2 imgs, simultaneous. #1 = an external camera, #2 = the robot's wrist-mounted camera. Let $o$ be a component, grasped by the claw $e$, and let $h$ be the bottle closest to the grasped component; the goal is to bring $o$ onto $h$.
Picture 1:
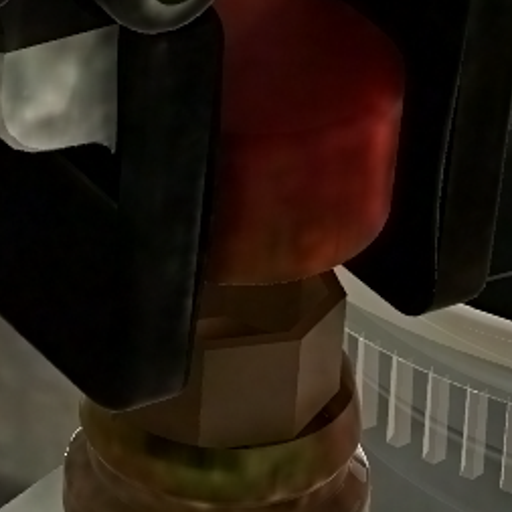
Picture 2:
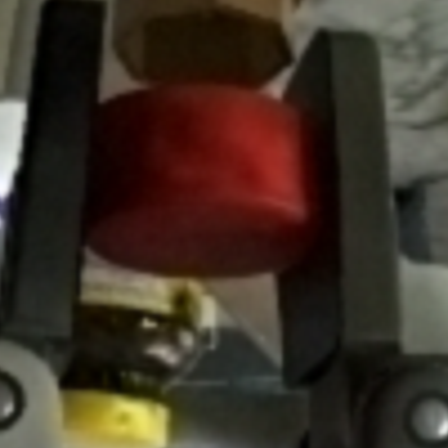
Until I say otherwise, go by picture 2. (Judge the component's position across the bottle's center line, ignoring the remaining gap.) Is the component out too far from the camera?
Yes
